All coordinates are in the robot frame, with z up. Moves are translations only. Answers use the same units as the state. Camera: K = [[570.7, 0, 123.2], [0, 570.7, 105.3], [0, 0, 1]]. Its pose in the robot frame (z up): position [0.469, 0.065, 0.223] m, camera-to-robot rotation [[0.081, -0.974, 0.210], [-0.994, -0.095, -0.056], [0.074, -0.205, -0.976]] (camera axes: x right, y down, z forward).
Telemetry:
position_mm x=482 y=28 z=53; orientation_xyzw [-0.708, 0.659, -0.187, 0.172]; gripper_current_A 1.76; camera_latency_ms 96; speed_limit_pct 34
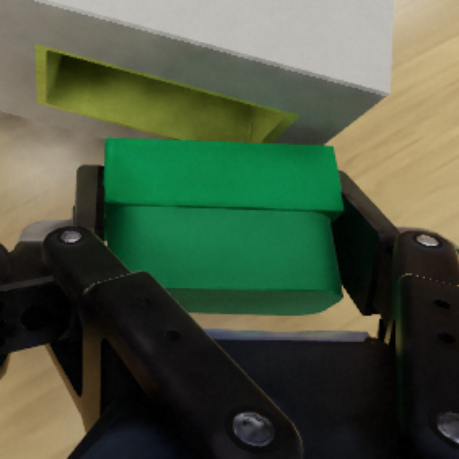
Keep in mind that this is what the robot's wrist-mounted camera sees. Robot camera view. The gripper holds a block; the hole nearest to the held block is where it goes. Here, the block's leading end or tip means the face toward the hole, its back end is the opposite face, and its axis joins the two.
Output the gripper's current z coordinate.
53

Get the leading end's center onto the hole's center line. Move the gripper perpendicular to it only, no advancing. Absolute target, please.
x=486 y=48 z=57

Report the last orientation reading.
[-0.708, 0.659, -0.187, 0.172]
